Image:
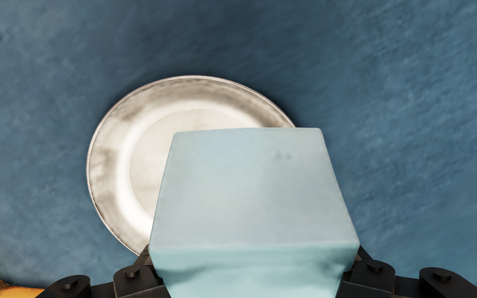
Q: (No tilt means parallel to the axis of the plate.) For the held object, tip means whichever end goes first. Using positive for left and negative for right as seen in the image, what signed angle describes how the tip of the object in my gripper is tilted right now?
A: 4°
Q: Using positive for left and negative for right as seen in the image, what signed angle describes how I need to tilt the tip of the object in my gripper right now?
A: -4°
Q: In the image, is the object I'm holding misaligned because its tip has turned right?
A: No
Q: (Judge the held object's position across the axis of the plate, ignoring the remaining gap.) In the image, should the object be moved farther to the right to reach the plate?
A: No
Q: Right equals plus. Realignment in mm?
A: -27.5 mm
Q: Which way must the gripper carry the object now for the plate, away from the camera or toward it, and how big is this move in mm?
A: Away from the camera, 19.0 mm.
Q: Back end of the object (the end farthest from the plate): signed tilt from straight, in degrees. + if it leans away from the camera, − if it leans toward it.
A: 15°
